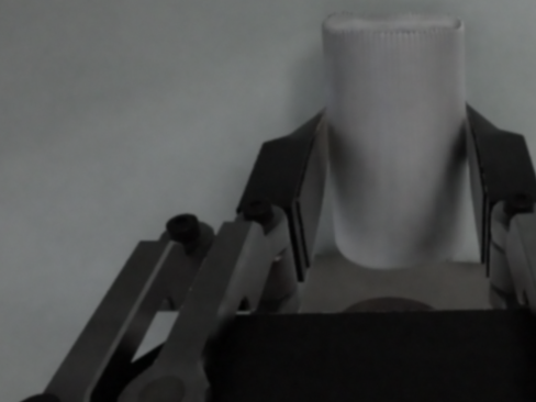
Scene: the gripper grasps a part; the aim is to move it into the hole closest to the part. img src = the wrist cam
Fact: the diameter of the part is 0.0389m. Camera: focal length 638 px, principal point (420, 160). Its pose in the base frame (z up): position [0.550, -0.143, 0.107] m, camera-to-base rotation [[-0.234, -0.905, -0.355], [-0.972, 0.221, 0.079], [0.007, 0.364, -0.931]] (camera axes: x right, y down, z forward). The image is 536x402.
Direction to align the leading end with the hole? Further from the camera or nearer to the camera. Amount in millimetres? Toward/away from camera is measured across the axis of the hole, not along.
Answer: 2.0 mm nearer
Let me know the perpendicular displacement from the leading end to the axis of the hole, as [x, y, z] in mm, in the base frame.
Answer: [0.1, 0.2, 2.0]
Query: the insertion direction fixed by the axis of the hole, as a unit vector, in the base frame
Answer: [-0.95, 0.31, 0.00]
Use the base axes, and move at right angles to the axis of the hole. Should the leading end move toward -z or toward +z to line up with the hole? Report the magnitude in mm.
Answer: 2.0 mm +z
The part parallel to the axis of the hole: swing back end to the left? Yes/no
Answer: No
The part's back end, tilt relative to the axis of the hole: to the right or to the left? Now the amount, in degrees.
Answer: 6° left
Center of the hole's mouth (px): (393, 333)
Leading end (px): (401, 241)
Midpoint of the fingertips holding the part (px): (397, 110)
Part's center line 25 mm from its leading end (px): (397, 159)
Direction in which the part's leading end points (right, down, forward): [0.03, 0.94, 0.34]
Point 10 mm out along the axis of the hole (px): (395, 305)
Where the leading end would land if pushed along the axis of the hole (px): (394, 329)
